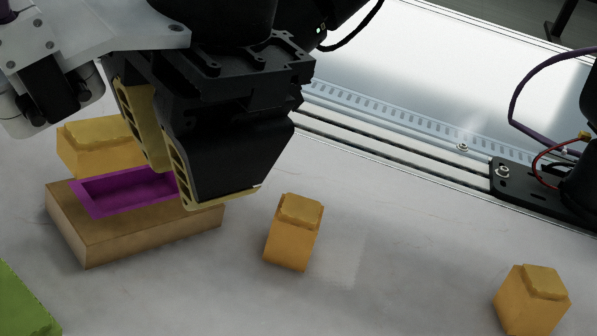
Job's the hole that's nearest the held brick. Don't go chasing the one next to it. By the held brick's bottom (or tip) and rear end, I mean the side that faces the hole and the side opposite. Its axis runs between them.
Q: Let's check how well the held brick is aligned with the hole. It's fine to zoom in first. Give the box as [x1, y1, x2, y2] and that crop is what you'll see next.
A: [0, 46, 290, 336]
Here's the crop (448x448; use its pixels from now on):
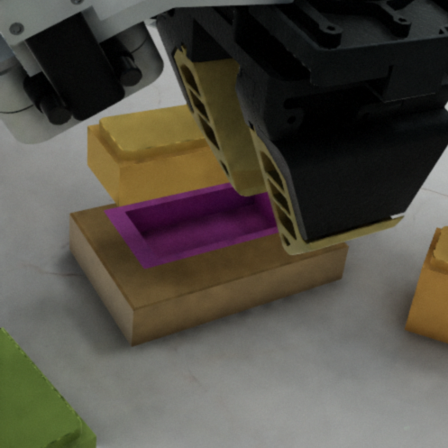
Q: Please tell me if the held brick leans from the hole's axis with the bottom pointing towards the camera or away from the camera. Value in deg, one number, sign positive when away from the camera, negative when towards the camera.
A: -1
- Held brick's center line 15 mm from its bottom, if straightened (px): [179, 141]
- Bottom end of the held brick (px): [176, 170]
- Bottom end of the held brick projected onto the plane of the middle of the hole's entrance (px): [172, 228]
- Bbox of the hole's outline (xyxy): [124, 181, 293, 258]
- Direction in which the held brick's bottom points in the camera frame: [-0.23, 0.81, 0.53]
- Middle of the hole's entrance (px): [211, 217]
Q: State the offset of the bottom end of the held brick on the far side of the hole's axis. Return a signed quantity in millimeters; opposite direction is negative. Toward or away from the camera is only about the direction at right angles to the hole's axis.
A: -10.4
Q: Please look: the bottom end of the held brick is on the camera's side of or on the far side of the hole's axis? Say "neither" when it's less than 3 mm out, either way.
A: Camera's side
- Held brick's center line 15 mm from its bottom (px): [178, 140]
